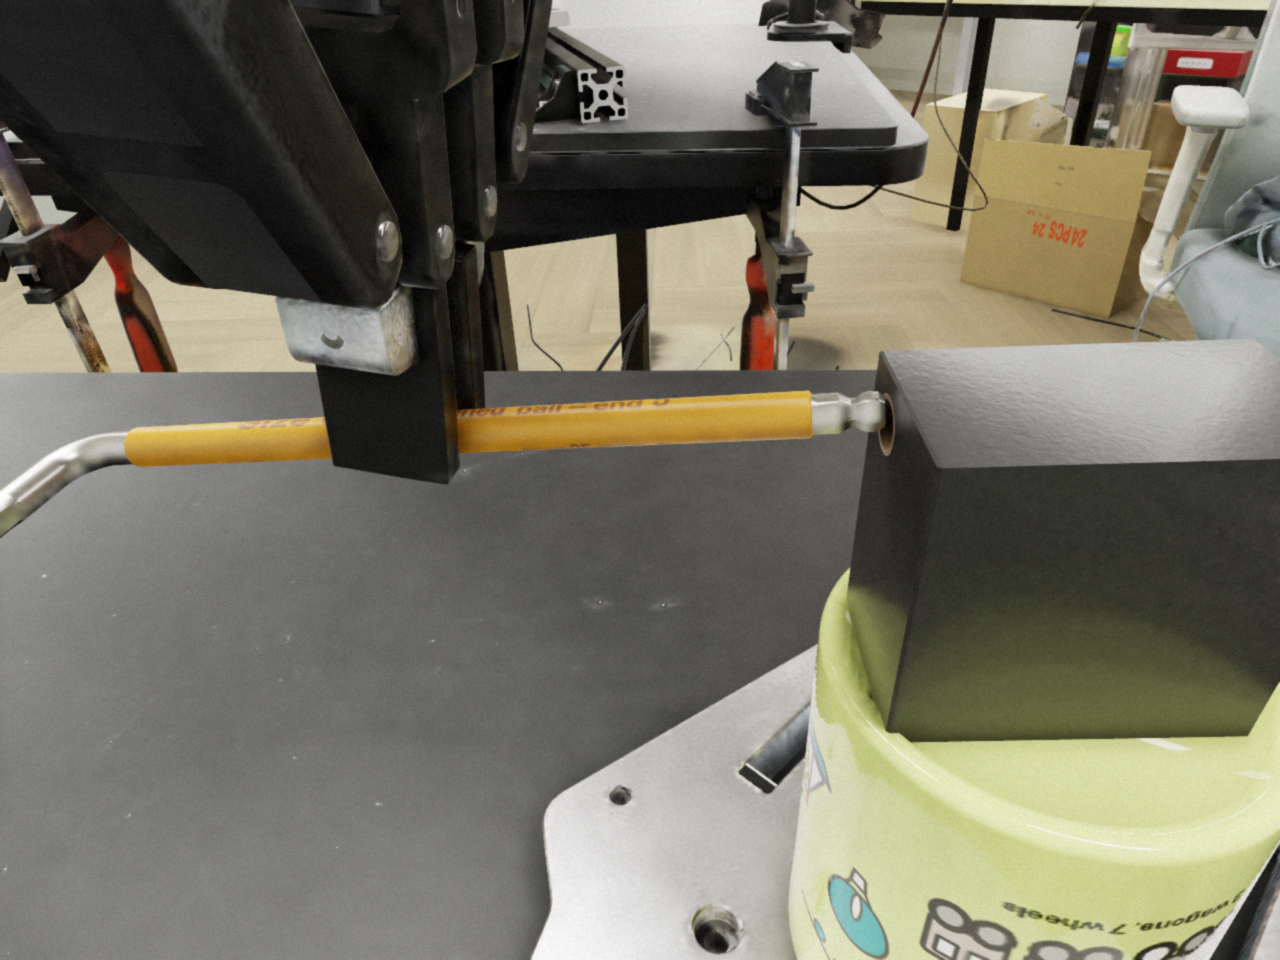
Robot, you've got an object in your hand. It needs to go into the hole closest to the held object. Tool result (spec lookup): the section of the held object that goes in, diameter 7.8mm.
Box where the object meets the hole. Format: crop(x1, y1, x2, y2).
crop(750, 290, 1010, 550)
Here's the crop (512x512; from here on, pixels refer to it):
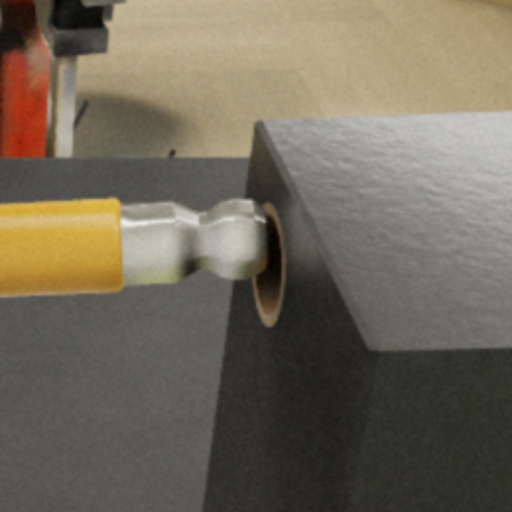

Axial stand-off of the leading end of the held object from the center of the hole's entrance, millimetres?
1 mm

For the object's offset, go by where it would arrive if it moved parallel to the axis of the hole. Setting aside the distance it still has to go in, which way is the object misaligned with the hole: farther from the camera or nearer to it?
Nearer

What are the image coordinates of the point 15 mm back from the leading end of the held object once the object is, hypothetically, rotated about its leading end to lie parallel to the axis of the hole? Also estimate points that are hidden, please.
(80, 243)

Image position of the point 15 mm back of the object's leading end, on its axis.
(78, 247)

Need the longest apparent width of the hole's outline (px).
102 px

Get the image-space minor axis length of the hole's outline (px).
27 px

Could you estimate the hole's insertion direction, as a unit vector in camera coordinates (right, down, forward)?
[1.00, -0.03, -0.03]

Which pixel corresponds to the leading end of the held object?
(266, 237)

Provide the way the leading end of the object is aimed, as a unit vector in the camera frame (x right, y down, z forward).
[0.98, -0.04, -0.22]

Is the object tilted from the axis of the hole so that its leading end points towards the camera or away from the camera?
towards

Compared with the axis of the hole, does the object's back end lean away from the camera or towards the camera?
away

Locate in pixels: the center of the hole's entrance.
(267, 264)

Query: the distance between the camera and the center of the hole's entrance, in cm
14.3 cm
